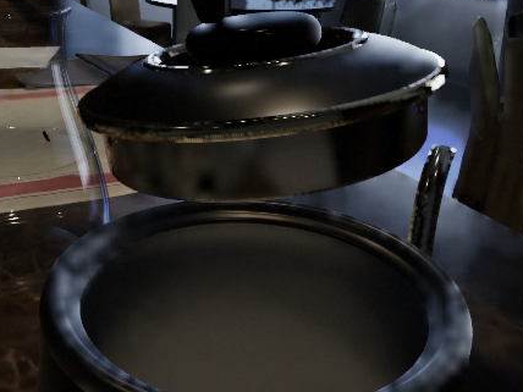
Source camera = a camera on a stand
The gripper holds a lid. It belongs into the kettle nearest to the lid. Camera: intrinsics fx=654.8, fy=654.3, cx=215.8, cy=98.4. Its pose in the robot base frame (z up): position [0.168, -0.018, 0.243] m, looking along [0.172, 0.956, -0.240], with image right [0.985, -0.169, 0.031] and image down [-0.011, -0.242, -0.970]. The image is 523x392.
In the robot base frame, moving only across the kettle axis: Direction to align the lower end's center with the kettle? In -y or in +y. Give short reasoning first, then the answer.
Move right ≈ -1.1 mm, along [0.97, -0.25, 0.00]
Move away from the camera ≈ -9.2 mm, along [0.25, 0.97, 0.00]
y: -1.1 × -0.25 + -9.2 × 0.97 = -8.6 mm
Final answer: -y

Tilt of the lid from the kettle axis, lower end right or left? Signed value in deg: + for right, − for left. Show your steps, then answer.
Lower end at [264, 142]
20 mm back along its center line: [254, 55]
If it were straight, that would be at [269, 55]
The difference has a component of 14.4 px left
At about 4.59 px/mm, that's 14.4 / 4.59 = 3.1 mm
Its tail end leans asin(3.1 / 20) = 9° that way, so its lower end points right
Final answer: +9

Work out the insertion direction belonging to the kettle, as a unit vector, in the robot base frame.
[0.00, 0.00, -1.00]

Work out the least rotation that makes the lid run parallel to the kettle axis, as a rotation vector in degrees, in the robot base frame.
[3, 9, 0]

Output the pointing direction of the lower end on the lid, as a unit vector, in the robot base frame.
[0.15, -0.05, -0.99]

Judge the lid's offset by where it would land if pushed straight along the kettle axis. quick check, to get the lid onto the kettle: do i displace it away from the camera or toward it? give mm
toward the camera, 9.2 mm

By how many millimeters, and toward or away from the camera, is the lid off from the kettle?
9.2 mm away from the camera.

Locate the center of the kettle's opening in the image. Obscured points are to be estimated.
[253, 275]

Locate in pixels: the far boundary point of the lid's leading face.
[266, 105]

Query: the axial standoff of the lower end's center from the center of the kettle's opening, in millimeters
28.0

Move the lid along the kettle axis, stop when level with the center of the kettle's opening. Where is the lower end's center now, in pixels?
[259, 256]

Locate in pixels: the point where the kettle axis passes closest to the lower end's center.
[259, 155]
